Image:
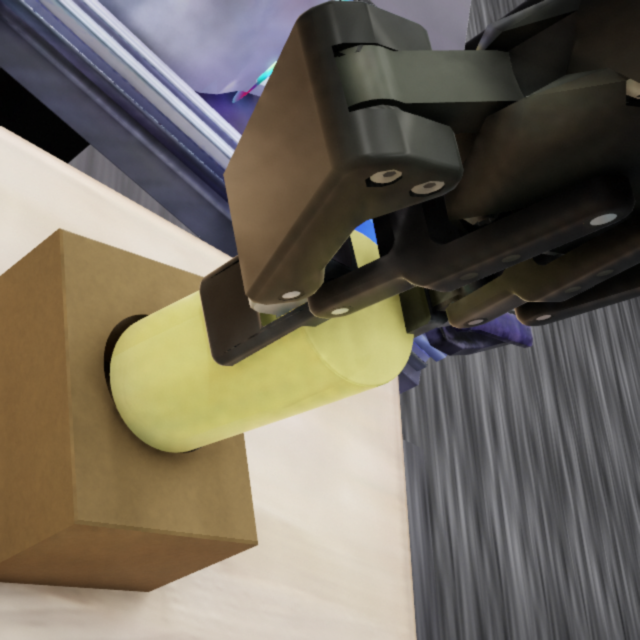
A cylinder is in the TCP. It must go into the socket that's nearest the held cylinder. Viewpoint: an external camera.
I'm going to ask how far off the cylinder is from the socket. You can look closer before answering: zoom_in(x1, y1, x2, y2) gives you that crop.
zoom_in(0, 220, 320, 540)
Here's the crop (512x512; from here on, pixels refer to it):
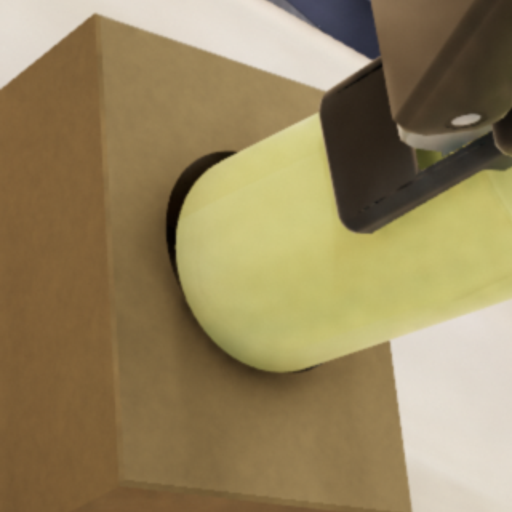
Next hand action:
Tilt the cylinder's tail end 4° up in the image and 9° away from the camera, pivoting on its leading end. Move the cylinder 3.5 mm away from the camera. Then guide it straight in.
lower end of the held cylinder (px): (268, 262)
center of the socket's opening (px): (262, 259)
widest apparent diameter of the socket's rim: 239 px
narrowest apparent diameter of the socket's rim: 163 px
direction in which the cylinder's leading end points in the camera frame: [-0.66, 0.29, 0.69]
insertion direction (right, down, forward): [-0.71, 0.41, 0.57]
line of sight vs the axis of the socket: 46°
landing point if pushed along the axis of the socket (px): (253, 271)
